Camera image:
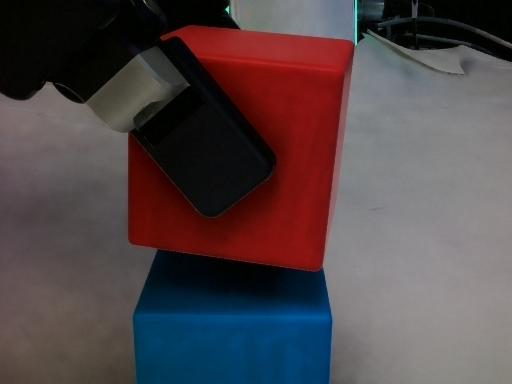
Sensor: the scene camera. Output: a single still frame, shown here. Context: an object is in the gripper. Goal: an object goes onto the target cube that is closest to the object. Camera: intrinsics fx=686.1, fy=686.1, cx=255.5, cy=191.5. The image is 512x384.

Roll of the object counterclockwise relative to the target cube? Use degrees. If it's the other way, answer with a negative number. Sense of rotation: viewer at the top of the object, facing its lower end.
-9

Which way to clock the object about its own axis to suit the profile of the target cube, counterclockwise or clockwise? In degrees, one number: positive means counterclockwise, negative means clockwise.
9

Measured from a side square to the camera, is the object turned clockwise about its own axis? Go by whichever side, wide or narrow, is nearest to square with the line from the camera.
Yes

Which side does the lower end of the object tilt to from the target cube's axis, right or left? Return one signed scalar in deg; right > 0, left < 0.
-4

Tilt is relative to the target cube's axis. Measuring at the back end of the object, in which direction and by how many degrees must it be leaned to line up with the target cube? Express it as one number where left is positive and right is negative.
+4°

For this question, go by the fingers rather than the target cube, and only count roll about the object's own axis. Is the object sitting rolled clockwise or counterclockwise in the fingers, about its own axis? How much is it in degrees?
0°

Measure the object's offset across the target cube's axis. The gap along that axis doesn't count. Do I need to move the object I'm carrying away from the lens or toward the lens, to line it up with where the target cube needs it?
I need to move it toward the lens.

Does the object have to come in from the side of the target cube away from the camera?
Yes

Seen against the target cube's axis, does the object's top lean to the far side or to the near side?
Near side

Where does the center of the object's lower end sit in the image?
(241, 222)

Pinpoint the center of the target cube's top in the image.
(236, 272)

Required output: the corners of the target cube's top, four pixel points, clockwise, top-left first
(160, 236), (319, 238), (333, 317), (130, 314)

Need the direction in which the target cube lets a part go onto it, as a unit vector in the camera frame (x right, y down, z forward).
[-0.01, 0.95, 0.32]

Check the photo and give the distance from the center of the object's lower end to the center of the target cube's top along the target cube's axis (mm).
13.8 mm

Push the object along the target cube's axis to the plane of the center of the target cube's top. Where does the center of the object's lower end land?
(241, 267)

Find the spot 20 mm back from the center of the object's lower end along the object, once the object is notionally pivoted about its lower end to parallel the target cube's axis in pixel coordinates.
(241, 153)

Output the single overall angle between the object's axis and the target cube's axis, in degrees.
4°
